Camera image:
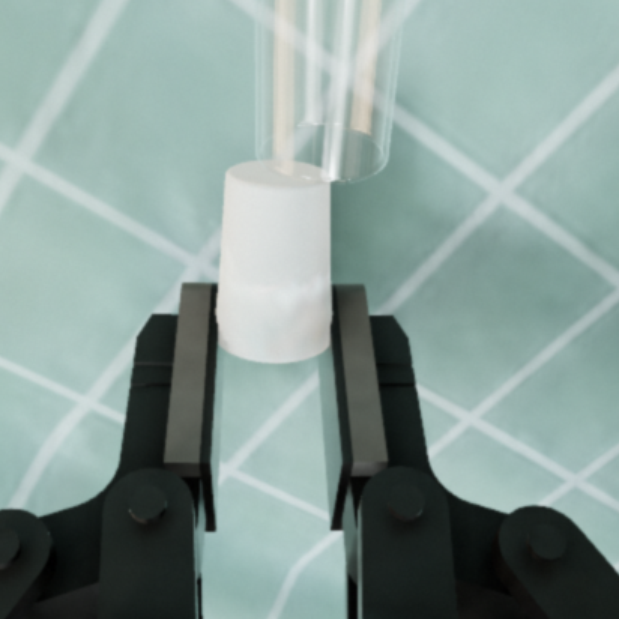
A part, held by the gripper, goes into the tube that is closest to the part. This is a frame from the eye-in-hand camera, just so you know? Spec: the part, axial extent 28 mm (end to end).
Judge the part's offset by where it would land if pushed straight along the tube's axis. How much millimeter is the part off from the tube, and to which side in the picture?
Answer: 6.5 mm to the left
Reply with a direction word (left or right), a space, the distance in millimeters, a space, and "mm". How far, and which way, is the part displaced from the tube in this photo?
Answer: left 6.5 mm
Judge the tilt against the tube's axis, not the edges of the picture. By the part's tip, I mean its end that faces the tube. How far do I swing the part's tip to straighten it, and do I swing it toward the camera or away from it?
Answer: 12°, toward the camera
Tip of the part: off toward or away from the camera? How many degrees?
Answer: Away, 12°
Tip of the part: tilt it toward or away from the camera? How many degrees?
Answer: Toward, 12°
